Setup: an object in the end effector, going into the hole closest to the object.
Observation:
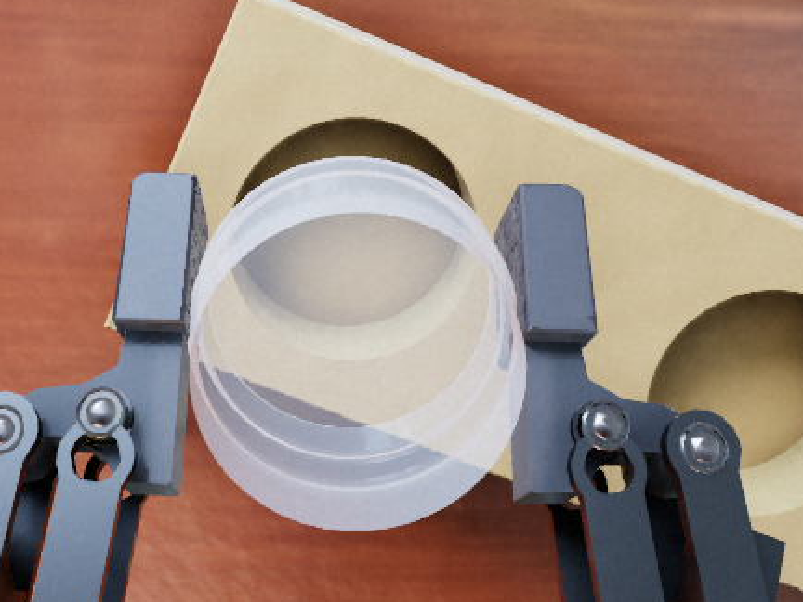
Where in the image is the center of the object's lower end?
(349, 295)
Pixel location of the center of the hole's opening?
(353, 241)
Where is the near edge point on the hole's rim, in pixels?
(327, 120)
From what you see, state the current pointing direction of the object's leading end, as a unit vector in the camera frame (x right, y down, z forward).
[-0.03, -0.17, 0.99]
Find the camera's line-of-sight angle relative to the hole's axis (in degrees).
17
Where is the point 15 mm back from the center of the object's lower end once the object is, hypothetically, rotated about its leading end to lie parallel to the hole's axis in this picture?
(358, 340)
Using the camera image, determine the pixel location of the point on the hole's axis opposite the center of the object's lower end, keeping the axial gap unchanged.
(372, 318)
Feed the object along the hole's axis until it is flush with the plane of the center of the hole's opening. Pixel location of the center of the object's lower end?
(335, 222)
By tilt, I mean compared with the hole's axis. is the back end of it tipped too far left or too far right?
left
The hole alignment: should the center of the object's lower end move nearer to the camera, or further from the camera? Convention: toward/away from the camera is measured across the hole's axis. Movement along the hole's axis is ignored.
Further
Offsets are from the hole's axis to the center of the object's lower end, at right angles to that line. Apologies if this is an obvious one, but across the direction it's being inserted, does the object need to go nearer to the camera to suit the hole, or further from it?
further
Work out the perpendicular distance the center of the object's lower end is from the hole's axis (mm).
4.1
